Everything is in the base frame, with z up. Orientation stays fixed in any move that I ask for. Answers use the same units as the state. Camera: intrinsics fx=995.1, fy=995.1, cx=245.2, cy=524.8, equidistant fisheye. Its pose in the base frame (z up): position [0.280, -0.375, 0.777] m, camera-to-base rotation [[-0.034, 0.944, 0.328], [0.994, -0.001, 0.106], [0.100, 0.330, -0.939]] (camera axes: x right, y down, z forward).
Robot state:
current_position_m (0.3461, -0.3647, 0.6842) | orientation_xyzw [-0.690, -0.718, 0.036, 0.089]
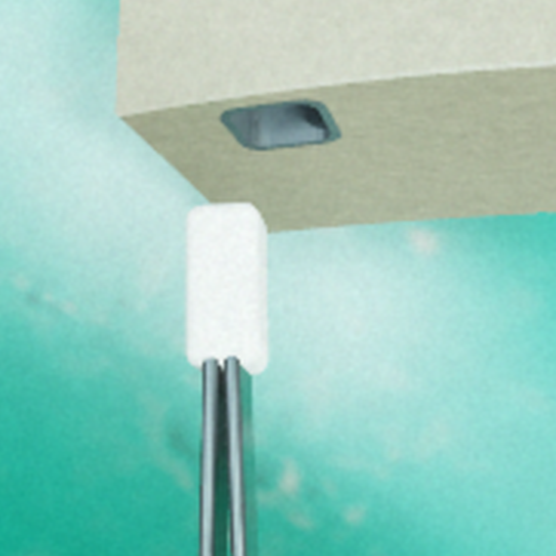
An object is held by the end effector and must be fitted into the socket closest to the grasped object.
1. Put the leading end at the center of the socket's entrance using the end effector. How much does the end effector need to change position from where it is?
(-0.0106, 0.0065, -0.0036)
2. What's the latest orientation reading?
[-0.690, -0.718, 0.036, 0.089]
